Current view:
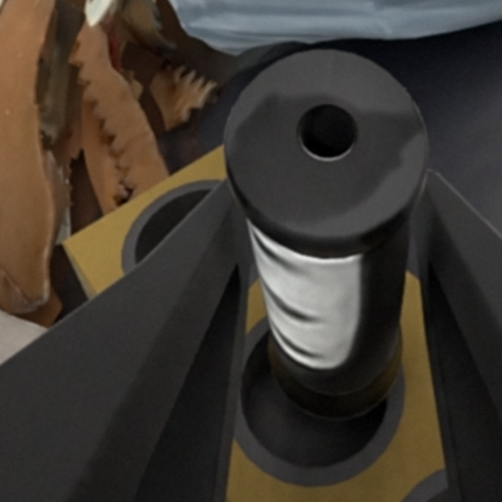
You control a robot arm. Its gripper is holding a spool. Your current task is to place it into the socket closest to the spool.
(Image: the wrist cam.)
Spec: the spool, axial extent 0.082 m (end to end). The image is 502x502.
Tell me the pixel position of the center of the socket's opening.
(315, 381)
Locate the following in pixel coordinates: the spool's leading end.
(335, 347)
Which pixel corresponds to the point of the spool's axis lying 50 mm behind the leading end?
(332, 245)
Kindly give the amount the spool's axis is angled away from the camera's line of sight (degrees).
17°
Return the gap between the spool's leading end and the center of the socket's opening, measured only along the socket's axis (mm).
2.2 mm
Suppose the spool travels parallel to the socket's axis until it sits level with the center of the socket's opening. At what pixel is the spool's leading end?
(335, 351)
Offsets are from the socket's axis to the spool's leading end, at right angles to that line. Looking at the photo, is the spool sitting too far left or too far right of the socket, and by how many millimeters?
Too far right, 4.7 mm
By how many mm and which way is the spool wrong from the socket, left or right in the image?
4.7 mm right
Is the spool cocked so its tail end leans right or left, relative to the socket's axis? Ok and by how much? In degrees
0°
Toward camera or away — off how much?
6.0 mm away from the camera.
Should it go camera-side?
Yes.
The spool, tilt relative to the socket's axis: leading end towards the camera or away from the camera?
Away
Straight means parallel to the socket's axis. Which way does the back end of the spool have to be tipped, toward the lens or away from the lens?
Away from the lens
